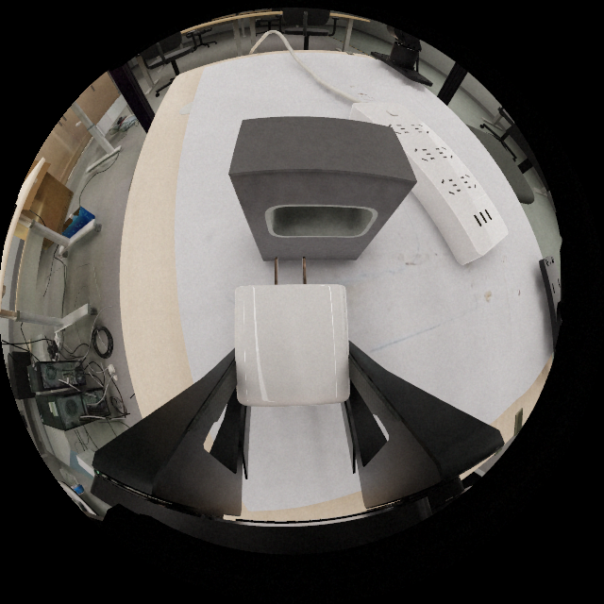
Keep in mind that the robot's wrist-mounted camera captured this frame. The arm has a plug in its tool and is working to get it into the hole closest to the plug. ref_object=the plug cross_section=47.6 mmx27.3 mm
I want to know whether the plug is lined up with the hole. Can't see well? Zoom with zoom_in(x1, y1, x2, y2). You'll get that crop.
zoom_in(150, 110, 490, 450)
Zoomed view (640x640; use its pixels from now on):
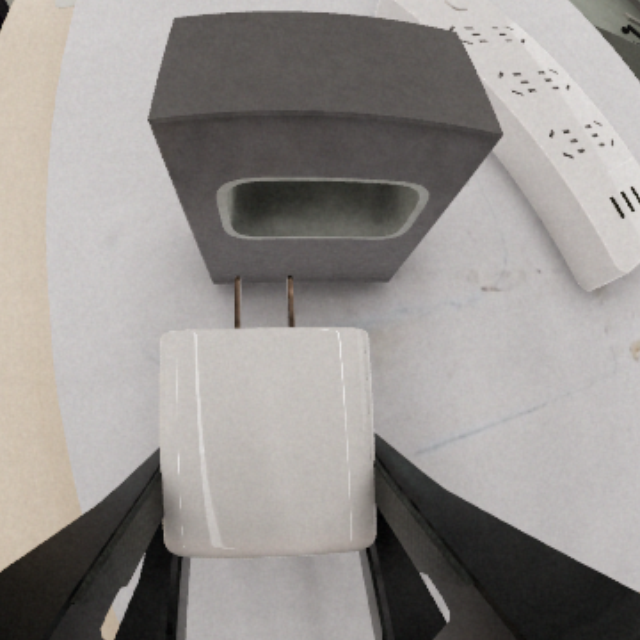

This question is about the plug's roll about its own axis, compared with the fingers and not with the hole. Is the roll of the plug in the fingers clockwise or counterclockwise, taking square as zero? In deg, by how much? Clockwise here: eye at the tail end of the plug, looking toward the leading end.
Clockwise, 1°

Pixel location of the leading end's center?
[263, 276]

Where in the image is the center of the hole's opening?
[322, 211]

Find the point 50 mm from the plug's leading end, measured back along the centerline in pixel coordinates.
[268, 480]

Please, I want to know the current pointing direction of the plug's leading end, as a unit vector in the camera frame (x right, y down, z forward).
[-0.03, -0.98, 0.18]

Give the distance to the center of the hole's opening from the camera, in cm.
10.7 cm

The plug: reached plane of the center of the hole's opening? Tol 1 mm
No

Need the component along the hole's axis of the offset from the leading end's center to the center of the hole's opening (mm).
17.8 mm

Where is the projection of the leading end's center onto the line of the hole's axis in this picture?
[326, 272]

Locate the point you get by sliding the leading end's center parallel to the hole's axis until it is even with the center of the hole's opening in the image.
[262, 216]

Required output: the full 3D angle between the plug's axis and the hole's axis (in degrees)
1°
